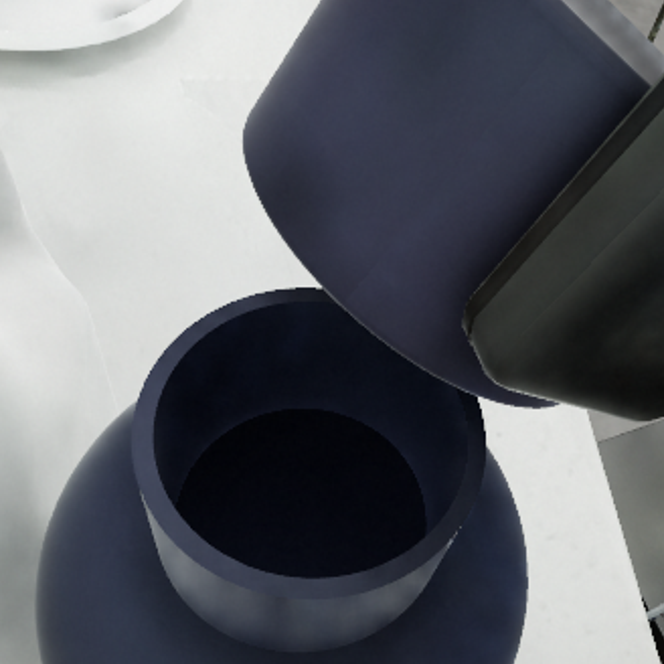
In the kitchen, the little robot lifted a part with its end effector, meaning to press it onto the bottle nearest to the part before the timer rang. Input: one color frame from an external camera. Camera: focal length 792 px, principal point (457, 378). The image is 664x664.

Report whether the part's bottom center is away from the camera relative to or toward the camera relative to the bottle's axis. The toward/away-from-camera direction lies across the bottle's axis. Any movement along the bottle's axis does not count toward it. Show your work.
Bottom at (425, 250), bottle at (317, 426)
Gap along the axis ≈ 13.3 mm
Pushed straight on, it lands at (405, 324)
Its miss has a component of 117.8 px away from the camera
Scale that way ≈ 7.64 px/mm
Offset = 117.8 / 7.64 = 15.4 mm
So: away

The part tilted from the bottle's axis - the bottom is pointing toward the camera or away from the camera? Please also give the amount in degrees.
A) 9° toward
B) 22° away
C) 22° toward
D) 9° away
C

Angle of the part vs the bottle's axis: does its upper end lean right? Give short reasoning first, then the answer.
Bottom at (425, 250)
20 mm back along its center line: (558, 94)
If it were straight, that would be at (470, 90)
The difference has a component of 95.5 px right
At about 11.56 px/mm, that's 95.5 / 11.56 = 8.3 mm
Its upper end leans asin(8.3 / 20) = 25° that way, so its bottom points left
So: yes

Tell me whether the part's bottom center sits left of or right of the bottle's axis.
right
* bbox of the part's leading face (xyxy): [236, 104, 577, 413]
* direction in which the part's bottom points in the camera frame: [-0.62, 0.63, 0.47]
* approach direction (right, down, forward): [-0.21, 0.52, 0.83]
